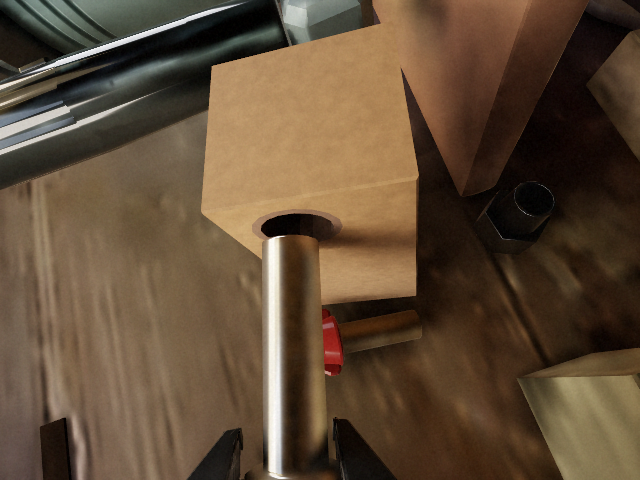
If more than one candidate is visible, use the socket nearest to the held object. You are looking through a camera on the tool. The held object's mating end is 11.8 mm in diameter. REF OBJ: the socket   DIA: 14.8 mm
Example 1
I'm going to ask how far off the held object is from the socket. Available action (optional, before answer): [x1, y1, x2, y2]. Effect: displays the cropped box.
[120, 190, 410, 480]
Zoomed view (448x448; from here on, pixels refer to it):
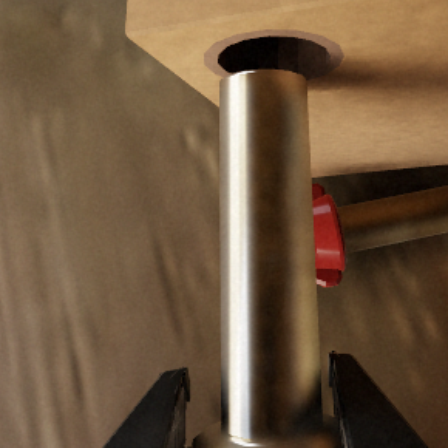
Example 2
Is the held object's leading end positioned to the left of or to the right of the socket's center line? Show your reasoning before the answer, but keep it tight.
Leading end at (262, 79), socket at (274, 60)
Gap along the axis ≈ 1.8 mm
Pushed straight in, it lands at (262, 67)
Its miss has a component of 11.7 px to the left
Scale that way ≈ 7.39 px/mm
Offset = 11.7 / 7.39 = 1.6 mm
Answer: Left
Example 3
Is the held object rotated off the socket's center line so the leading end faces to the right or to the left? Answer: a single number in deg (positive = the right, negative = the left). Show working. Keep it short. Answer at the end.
Leading end at (262, 79)
30 mm back along its center line: (268, 315)
If it were straight, that would be at (268, 318)
The difference has a component of 0.2 px to the right
At about 8.36 px/mm, that's 0.2 / 8.36 = 0.0 mm
Its back end leans asin(0.0 / 30) = 0° that way
Answer: 0
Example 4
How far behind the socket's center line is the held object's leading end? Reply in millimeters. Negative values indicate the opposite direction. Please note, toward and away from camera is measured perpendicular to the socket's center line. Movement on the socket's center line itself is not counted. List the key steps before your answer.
Leading end at (262, 79), socket at (274, 60)
Gap along the axis ≈ 1.8 mm
Pushed straight in, it lands at (262, 67)
Its miss has a component of 7.4 px away from the viewer
Scale that way ≈ 2.85 px/mm
Offset = 7.4 / 2.85 = 2.6 mm
Answer: 2.6
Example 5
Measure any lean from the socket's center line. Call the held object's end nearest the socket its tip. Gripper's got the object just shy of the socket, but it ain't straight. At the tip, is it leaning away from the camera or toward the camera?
Toward
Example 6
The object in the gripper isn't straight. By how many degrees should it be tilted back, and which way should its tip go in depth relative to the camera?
6°, tip away from the camera
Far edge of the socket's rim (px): (274, 80)
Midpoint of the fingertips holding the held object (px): (269, 349)
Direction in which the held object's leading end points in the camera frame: [-0.04, -0.97, 0.26]
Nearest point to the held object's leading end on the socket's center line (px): (274, 72)
